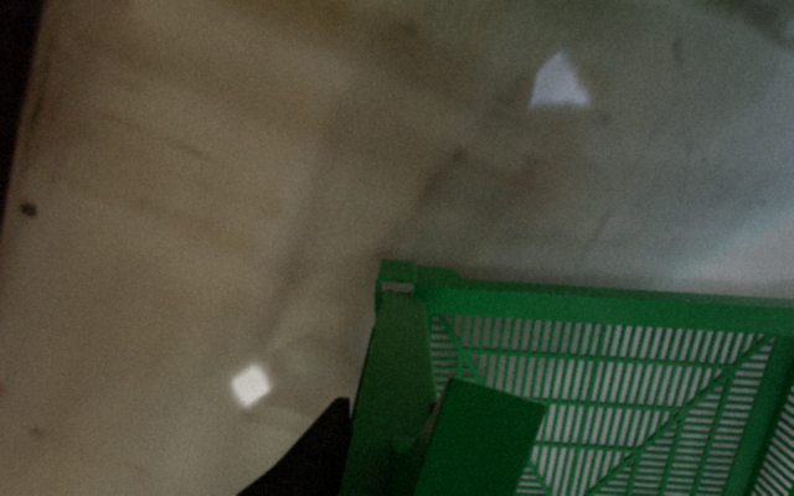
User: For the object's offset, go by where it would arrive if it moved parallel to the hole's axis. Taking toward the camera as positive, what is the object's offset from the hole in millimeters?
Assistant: -4.4 mm

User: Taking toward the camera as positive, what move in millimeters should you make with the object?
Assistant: 4.4 mm

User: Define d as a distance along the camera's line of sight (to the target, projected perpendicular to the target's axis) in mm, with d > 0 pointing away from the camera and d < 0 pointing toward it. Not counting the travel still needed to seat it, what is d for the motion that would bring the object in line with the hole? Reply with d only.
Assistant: -4.4

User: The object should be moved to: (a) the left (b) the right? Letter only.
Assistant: a

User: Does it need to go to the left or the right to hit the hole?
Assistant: left

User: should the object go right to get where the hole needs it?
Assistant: no

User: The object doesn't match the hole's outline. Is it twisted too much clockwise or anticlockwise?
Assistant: clockwise

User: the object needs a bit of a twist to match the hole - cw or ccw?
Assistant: ccw

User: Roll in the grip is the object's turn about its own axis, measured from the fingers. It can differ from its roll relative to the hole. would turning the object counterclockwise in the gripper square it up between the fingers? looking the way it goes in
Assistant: yes

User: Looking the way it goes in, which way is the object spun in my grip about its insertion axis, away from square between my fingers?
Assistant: Clockwise

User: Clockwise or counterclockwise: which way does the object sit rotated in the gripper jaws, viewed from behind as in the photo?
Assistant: Clockwise

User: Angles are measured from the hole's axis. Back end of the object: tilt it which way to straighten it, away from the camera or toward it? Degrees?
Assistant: Away from the camera, 11°
